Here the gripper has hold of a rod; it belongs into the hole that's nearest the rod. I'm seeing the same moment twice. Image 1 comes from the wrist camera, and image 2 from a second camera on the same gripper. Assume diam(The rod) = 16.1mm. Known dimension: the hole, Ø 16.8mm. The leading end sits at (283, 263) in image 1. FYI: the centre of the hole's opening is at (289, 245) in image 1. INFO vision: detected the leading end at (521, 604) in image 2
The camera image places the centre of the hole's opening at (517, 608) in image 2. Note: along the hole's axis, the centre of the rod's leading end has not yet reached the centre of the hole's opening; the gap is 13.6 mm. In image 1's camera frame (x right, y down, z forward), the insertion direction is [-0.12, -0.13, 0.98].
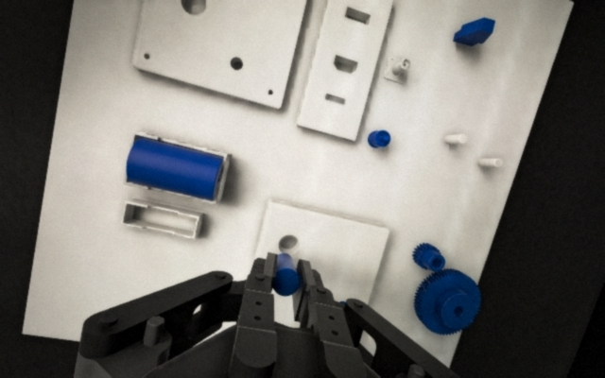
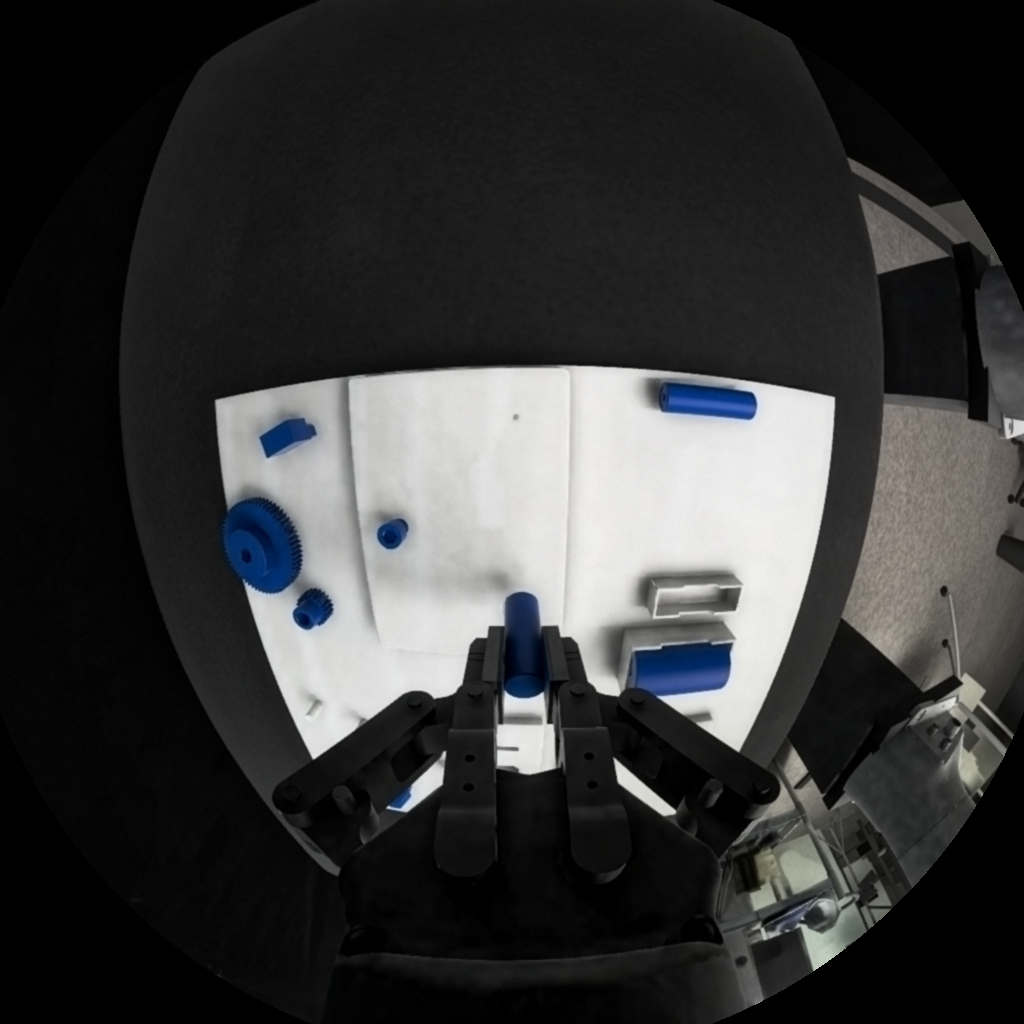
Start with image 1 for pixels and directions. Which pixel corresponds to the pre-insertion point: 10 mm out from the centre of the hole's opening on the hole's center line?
(289, 249)
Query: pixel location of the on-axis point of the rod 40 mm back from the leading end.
(285, 278)
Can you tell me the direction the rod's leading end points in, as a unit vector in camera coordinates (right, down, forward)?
[-0.10, 0.06, 0.99]
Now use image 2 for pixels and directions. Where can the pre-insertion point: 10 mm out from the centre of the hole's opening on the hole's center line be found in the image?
(516, 619)
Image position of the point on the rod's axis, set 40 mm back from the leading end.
(524, 668)
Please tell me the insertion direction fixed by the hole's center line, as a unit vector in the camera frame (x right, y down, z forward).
[0.06, -0.27, 0.96]
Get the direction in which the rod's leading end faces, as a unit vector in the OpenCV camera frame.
[-0.01, -0.45, 0.90]
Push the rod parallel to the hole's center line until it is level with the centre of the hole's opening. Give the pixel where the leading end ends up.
(522, 591)
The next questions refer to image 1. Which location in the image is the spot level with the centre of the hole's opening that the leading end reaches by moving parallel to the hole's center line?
(282, 256)
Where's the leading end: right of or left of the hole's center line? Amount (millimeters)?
left, 6.6 mm
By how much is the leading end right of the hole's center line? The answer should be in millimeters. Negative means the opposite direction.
-6.6
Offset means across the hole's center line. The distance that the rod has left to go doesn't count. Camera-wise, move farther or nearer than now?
Nearer
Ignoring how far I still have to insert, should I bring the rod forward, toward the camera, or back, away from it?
I should bring it forward.
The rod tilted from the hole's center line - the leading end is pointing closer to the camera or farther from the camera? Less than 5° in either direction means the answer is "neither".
farther
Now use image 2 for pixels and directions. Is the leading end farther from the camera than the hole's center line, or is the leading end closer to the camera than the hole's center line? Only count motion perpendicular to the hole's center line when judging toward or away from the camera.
closer
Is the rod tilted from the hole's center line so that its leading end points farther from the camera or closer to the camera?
closer
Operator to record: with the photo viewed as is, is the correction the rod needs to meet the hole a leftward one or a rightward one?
Leftward
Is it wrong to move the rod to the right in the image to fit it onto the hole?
Yes
